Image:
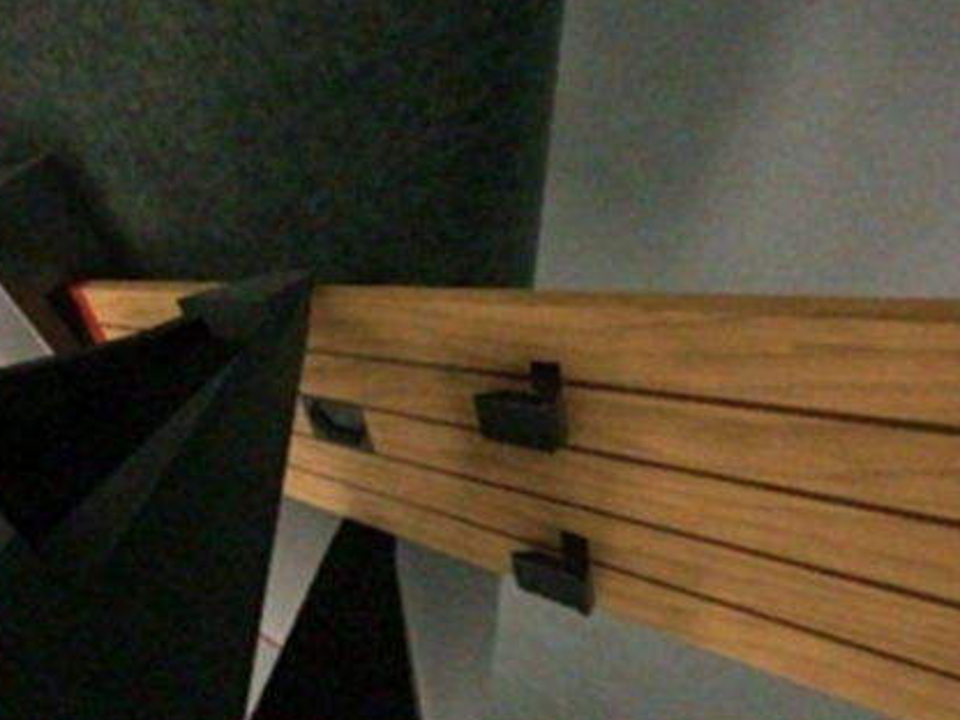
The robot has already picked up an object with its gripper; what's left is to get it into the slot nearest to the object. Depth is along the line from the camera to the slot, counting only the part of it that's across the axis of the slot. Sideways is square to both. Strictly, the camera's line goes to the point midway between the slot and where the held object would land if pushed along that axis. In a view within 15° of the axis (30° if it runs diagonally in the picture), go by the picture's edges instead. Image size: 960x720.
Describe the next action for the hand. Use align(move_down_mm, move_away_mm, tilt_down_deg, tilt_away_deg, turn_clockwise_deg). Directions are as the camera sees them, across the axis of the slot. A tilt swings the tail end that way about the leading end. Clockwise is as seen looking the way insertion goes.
align(0.4, -1.6, 1, 0, -8)
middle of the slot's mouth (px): [107, 365]
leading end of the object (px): [117, 367]
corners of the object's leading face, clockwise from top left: [69, 288], [80, 280], [159, 434], [151, 445]
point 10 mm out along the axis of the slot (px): [124, 370]
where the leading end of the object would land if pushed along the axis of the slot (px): [111, 365]
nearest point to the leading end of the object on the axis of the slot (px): [114, 367]
